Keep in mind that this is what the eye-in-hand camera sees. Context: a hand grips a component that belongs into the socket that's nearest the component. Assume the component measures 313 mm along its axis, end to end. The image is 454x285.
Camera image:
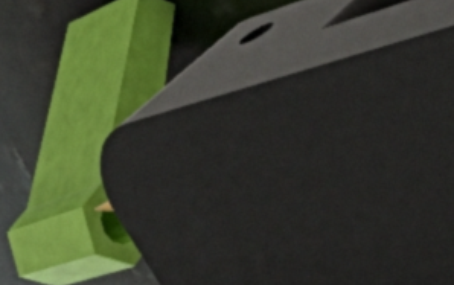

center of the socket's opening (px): [121, 219]
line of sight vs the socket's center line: 36°
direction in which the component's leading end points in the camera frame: [-0.71, 0.27, 0.65]
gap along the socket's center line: 1.0 mm
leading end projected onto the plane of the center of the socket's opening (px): [92, 210]

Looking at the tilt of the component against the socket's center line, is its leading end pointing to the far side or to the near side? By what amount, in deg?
Can't tell exactly from this view: somewhere between 18° to the near side and 11° to the far side. I'd look again from closer, or from another side.

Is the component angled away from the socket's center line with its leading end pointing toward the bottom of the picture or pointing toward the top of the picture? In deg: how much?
Unclear from this view: somewhere between 12° up and 17° down. I'd look again from closer, or from another side.

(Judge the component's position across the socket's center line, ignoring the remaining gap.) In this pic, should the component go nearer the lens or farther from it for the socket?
Farther
